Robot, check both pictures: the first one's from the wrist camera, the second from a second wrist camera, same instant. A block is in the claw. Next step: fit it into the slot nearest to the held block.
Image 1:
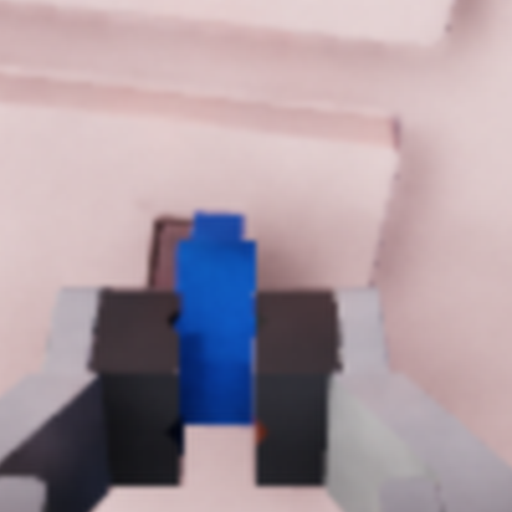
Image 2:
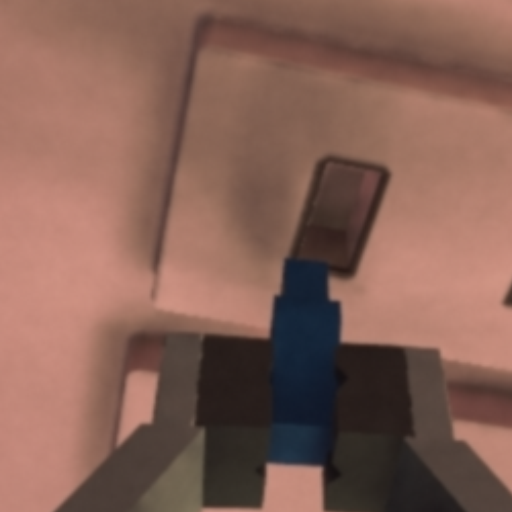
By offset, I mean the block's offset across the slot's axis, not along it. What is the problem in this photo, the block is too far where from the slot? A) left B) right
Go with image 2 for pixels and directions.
A
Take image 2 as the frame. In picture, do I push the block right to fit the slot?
Yes
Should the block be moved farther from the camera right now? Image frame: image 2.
No
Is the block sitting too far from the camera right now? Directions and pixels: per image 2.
Yes
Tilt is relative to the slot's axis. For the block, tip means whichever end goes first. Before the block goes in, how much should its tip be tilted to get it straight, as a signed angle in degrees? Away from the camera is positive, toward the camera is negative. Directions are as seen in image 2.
+5°
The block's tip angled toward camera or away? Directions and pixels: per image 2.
toward
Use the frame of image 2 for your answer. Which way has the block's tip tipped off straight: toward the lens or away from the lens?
Toward the lens, by 5°.
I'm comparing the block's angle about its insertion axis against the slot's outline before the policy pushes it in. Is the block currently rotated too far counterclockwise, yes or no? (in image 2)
Yes.
